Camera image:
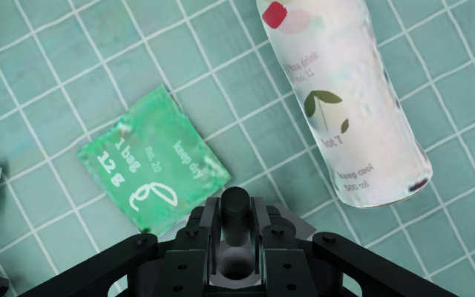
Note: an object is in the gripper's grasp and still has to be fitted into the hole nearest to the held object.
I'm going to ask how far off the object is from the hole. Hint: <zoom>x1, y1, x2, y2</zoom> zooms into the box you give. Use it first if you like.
<zoom>120, 87, 330, 297</zoom>
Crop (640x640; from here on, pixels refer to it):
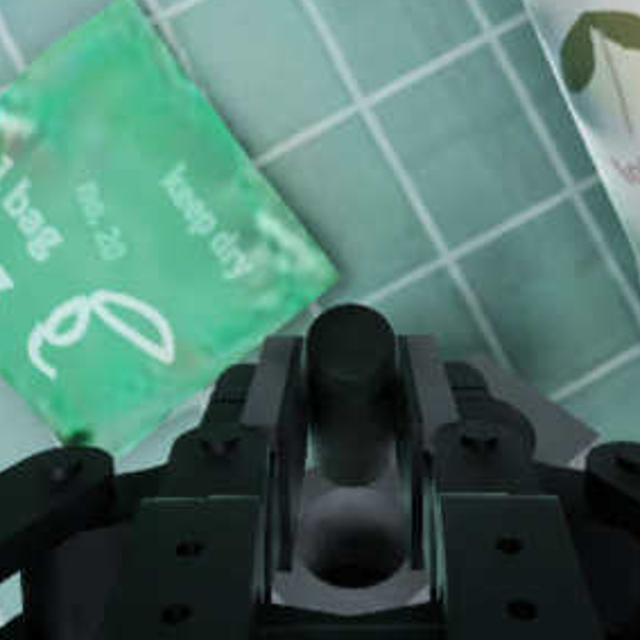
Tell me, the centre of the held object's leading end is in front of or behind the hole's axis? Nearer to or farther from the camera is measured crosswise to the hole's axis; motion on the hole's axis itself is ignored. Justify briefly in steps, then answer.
Leading end at (352, 445), hole at (353, 535)
Gap along the axis ≈ 13.2 mm
Pushed straight in, it lands at (352, 490)
Its miss has a component of 44.7 px away from the viewer
Scale that way ≈ 4.41 px/mm
Offset = 44.7 / 4.41 = 10.1 mm
Answer: Behind
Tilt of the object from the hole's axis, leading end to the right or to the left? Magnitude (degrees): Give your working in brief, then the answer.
Leading end at (352, 445)
30 mm back along its center line: (350, 374)
If it were straight, that would be at (351, 326)
The difference has a component of 0.8 px to the left
At about 5.97 px/mm, that's 0.8 / 5.97 = 0.1 mm
Its rear end leans asin(0.1 / 30) = 0° that way
Answer: 0 degrees
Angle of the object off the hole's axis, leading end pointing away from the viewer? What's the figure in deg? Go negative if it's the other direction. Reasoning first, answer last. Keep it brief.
If it were straight, the object would be seen about 41° from end-on
It's seen about 22° from end-on
Its rear end leans 41 - 22 = 19° toward the viewer, so its leading end points away from the viewer
Answer: 19
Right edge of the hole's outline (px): (412, 534)
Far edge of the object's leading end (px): (352, 405)
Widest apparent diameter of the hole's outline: 117 px
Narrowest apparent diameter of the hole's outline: 101 px
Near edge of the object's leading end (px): (352, 487)
